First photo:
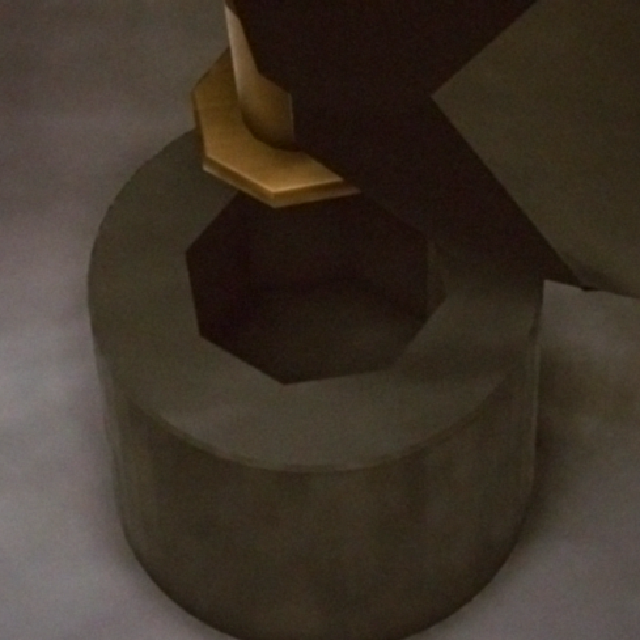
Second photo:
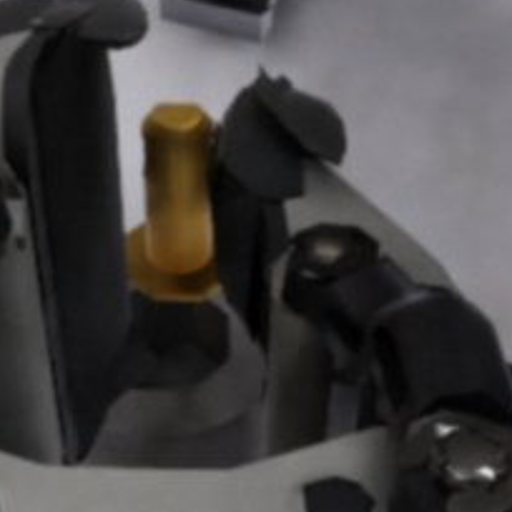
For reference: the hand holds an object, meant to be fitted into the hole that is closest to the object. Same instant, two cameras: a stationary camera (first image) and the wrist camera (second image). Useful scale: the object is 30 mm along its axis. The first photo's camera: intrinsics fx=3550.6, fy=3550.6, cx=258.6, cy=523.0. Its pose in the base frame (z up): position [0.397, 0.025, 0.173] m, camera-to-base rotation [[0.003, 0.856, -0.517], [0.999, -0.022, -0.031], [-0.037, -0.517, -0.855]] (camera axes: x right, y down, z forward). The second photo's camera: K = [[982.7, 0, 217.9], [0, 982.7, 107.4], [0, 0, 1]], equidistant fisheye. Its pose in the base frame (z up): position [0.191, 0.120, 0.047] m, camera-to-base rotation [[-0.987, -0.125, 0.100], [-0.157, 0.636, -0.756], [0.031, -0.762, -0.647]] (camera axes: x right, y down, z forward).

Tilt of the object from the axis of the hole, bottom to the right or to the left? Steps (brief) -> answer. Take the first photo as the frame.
Bottom at [300, 119]
10 mm back along its center line: [292, 49]
If it were straight, that would be at [297, 46]
The difference has a component of 5.5 px to the left
At about 11.95 px/mm, that's 5.5 / 11.95 = 0.5 mm
Its back end leans asin(0.5 / 10) = 3° that way, so its bottom points to the right
So: right

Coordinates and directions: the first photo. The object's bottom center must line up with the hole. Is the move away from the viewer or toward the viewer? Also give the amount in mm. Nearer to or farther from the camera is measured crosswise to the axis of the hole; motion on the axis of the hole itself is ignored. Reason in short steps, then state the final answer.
The first photo: bottom at [300, 119], hole at [314, 275]
The second photo: bottom at [179, 260], hole at [164, 335]
Let g be the gap along the axis, d the offset away from the first photo's camera, and s the offset to the right in the first photo
s ≈ -0.6 mm
In the first photo it looks 13.4 mm out along the axis: 0.58 g + 0.82 d = 13.4
In the second photo it looks 11.8 mm out along the axis: 0.59 g - 0.15 d - 0.79 s = 11.8
Solving: g = 19.8 mm, d = 2.3 mm
So: toward, 2.3 mm

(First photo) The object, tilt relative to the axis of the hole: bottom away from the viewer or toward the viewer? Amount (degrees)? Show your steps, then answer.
Bottom at [300, 119]
10 mm back along its center line: [292, 49]
If it were straight, that would be at [297, 46]
The difference has a component of 2.4 px toward the viewer
At about 9.4 px/mm, that's 2.4 / 9.4 = 0.3 mm
Its back end leans asin(0.3 / 10) = 2° that way, so its bottom points away from the viewer
So: away, 2°
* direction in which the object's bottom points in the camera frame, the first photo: [0.08, 0.49, 0.87]
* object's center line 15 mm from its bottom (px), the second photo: [178, 190]
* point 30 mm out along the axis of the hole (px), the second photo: [162, 216]
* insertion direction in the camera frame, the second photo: [-0.03, 0.76, 0.65]
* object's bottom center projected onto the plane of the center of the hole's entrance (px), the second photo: [179, 334]
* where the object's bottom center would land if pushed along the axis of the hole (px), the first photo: [306, 252]

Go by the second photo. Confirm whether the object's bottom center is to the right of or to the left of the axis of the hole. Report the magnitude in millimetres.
right, 2.6 mm

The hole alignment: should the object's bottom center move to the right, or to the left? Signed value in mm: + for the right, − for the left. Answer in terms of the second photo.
-2.6
